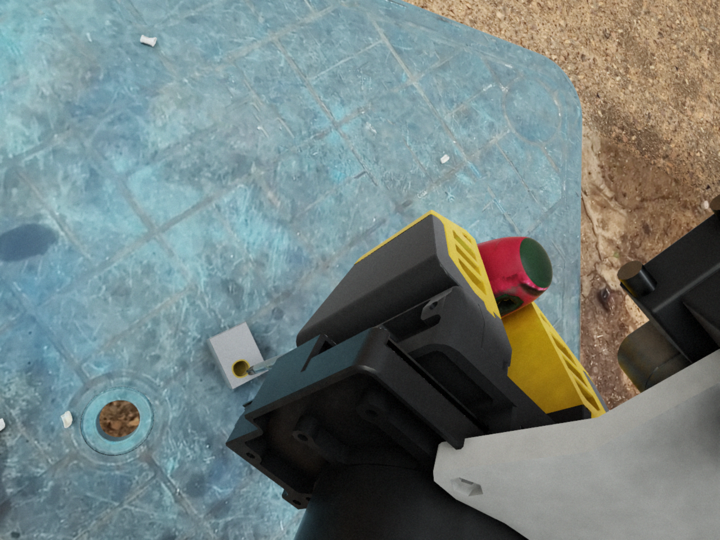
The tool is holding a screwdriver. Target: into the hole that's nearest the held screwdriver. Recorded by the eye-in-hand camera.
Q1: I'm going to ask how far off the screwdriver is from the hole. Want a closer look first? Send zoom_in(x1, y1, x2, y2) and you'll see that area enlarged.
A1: zoom_in(200, 300, 300, 400)
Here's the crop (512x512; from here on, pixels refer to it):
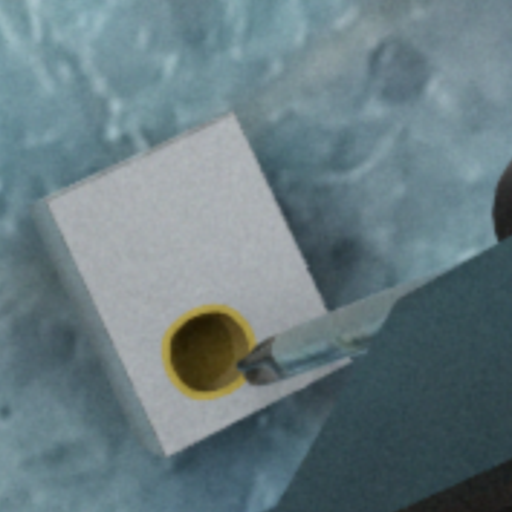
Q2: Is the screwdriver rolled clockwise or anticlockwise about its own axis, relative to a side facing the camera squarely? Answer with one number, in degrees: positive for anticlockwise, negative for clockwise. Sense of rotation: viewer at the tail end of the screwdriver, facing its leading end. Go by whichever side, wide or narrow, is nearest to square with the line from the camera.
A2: +20
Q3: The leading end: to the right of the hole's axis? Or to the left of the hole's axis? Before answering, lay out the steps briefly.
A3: Leading end at (245, 370), hole at (209, 352)
Gap along the axis ≈ 14.9 mm
Pushed straight in, it lands at (227, 366)
Its miss has a component of 18.4 px to the right
Scale that way ≈ 7.7 px/mm
Offset = 18.4 / 7.7 = 2.4 mm
Answer: Right
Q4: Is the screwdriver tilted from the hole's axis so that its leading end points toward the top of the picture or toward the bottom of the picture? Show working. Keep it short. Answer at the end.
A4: Leading end at (245, 370)
30 mm back along its center line: (357, 327)
If it were straight, that would be at (285, 378)
The difference has a component of 49.2 px toward the top of the picture
At about 8.66 px/mm, that's 49.2 / 8.66 = 5.7 mm
Its tail end leans asin(5.7 / 30) = 11° that way, so its leading end points toward the bottom of the picture
Answer: Down
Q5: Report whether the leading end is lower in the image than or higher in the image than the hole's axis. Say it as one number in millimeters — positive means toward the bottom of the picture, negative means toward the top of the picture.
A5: +2.0
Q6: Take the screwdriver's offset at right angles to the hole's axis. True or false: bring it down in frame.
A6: False
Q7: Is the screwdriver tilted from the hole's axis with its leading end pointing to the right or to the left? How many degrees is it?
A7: Left, 17°
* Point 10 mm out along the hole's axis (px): (220, 353)
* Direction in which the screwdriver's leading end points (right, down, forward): [-0.61, 0.32, 0.73]
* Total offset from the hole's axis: 3.1 mm
